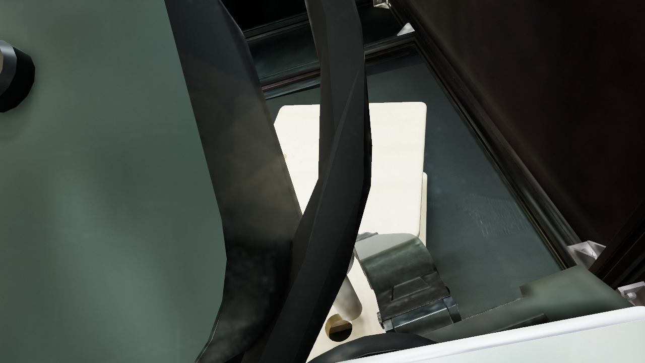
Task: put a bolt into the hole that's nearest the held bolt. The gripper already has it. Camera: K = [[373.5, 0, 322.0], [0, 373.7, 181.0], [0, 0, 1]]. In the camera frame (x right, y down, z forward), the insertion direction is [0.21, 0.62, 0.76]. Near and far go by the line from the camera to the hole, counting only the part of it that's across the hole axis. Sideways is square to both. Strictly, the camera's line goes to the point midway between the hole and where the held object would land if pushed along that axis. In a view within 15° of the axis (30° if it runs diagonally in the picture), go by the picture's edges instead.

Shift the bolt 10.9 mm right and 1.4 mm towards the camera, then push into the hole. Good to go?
No. That move goes the wrong way. Swing the bolt's back end 3.9 degrees right and 14.1 degrees towards the camera, pivoting on its lower end. Shift the bolt 10.9 mm left and 1.4 mm towards the camera. Then guide it straight in.
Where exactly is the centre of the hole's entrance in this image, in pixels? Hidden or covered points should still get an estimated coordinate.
(338, 327)
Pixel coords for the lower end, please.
(351, 310)
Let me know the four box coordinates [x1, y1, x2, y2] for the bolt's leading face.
[339, 299, 362, 321]
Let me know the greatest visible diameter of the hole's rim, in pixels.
29
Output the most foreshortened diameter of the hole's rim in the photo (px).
27
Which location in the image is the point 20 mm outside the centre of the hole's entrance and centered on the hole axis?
(332, 315)
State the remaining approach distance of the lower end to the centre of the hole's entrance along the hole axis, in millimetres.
11.0 mm
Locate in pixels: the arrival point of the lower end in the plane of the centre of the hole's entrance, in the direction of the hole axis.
(353, 316)
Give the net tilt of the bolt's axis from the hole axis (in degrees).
14.6
